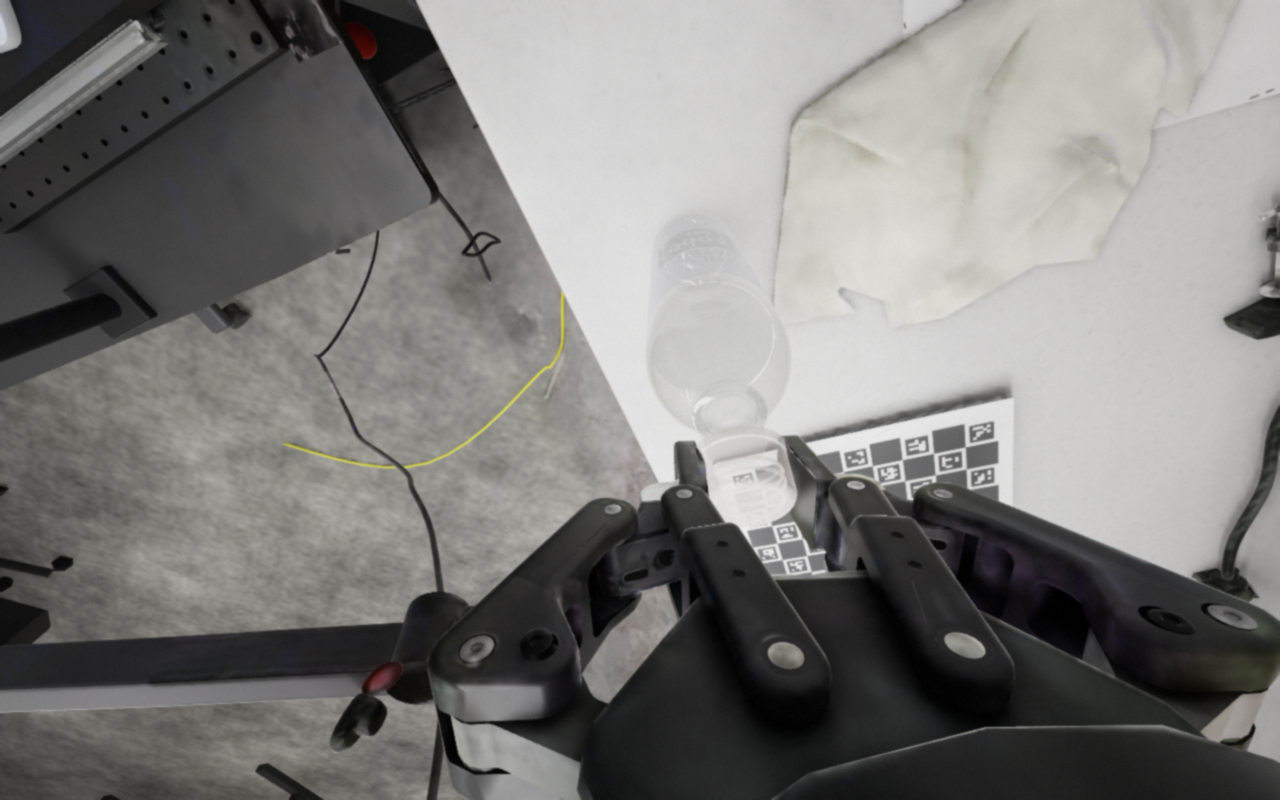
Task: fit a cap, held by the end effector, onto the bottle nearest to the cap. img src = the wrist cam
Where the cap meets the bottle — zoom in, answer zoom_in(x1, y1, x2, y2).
zoom_in(640, 270, 890, 520)
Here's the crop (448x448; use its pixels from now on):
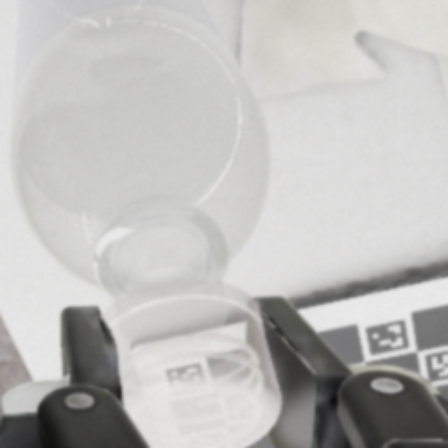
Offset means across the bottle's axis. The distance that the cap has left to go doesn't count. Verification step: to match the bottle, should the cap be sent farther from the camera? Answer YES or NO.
YES
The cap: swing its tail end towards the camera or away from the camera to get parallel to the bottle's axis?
towards
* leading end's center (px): x=176, y=330
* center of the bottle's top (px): x=161, y=265
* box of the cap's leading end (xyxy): [92, 279, 260, 375]
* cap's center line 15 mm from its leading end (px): x=190, y=401
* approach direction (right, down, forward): [0.04, -0.50, 0.86]
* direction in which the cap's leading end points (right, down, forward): [-0.03, -0.75, 0.66]
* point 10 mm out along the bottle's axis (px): x=166, y=290
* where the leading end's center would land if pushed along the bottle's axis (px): x=152, y=226
